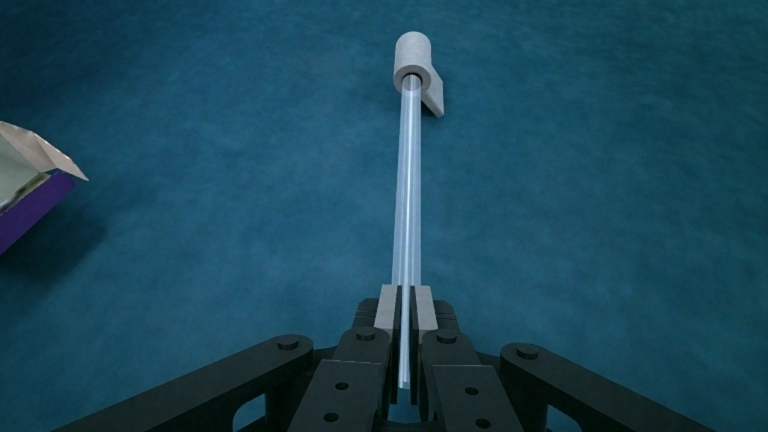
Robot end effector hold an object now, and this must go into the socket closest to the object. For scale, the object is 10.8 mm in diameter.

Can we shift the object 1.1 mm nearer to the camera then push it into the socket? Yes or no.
No. Tilt the object's tail end 4.7 degrees further from the camera, pivoting on its leading end. Then make that move, and push it straight in.
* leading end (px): (411, 83)
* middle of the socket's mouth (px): (412, 81)
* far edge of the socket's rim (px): (411, 89)
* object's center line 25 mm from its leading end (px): (410, 107)
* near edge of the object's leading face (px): (411, 74)
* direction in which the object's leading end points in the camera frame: [0.06, -0.73, 0.68]
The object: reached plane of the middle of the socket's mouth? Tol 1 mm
yes
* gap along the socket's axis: 0.5 mm
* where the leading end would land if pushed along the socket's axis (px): (411, 82)
